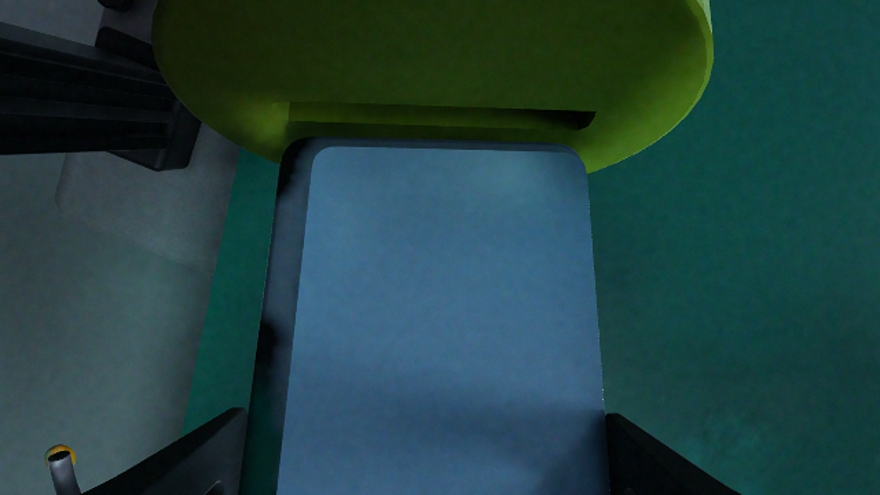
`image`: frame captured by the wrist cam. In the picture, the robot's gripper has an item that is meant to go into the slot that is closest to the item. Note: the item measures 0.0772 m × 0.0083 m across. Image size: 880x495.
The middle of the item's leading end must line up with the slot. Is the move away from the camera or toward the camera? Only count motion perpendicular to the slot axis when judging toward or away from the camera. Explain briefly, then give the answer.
Leading end at [433, 143], slot at [433, 116]
Gap along the axis ≈ 4.3 mm
Pushed straight in, it lands at [433, 127]
Its miss has a component of 11.8 px away from the camera
Scale that way ≈ 1.78 px/mm
Offset = 11.8 / 1.78 = 6.6 mm
=> Toward
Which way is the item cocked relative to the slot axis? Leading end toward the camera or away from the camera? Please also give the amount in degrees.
Away, 5°
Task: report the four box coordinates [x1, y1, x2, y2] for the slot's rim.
[274, 101, 594, 129]
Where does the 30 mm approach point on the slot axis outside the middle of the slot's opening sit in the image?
[429, 232]
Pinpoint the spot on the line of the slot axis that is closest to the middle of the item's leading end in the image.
[432, 131]
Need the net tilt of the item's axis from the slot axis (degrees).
5°
